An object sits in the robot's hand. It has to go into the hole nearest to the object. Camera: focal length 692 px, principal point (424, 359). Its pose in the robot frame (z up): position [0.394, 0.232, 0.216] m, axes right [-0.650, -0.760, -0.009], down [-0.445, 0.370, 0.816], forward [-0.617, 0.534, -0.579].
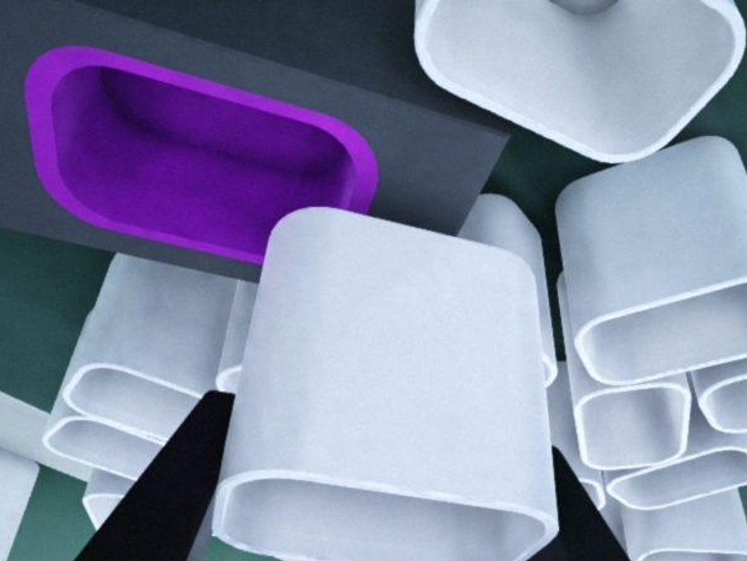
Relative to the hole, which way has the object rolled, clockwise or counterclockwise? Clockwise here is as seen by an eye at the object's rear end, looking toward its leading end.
counterclockwise
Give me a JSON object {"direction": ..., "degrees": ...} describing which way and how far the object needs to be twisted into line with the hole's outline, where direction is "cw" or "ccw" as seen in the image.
{"direction": "cw", "degrees": 2}
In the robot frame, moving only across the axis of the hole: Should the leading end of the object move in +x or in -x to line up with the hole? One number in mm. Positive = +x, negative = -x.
27
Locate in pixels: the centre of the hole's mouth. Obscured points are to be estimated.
(208, 177)
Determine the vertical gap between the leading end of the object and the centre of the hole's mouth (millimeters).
15
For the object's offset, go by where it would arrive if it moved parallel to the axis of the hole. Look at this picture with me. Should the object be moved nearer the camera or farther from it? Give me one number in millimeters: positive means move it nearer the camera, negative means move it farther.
+1 mm
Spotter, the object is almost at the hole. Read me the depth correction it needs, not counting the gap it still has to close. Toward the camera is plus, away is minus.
+1 mm
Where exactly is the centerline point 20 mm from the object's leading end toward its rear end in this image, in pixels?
(391, 388)
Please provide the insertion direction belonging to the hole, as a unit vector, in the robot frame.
[0.00, 0.00, -1.00]
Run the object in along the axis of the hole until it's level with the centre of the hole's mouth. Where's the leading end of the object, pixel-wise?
(400, 220)
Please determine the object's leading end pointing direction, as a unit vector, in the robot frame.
[-0.01, -0.01, -1.00]
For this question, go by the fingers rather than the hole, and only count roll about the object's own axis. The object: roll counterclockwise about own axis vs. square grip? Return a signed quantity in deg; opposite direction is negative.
-1
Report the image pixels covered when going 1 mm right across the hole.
6.4
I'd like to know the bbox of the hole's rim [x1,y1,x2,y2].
[51, 65, 355, 260]
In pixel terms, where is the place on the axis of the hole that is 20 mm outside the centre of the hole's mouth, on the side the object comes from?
(182, 267)
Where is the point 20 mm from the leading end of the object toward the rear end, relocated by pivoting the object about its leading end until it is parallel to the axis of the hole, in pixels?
(393, 388)
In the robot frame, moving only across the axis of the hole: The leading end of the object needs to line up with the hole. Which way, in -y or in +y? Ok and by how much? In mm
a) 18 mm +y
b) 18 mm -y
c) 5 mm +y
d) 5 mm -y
a
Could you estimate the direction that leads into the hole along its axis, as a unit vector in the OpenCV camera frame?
[0.01, -0.82, 0.58]
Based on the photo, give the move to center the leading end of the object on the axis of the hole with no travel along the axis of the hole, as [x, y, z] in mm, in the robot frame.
[27.5, 17.6, 0.0]
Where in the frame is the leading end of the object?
(397, 284)
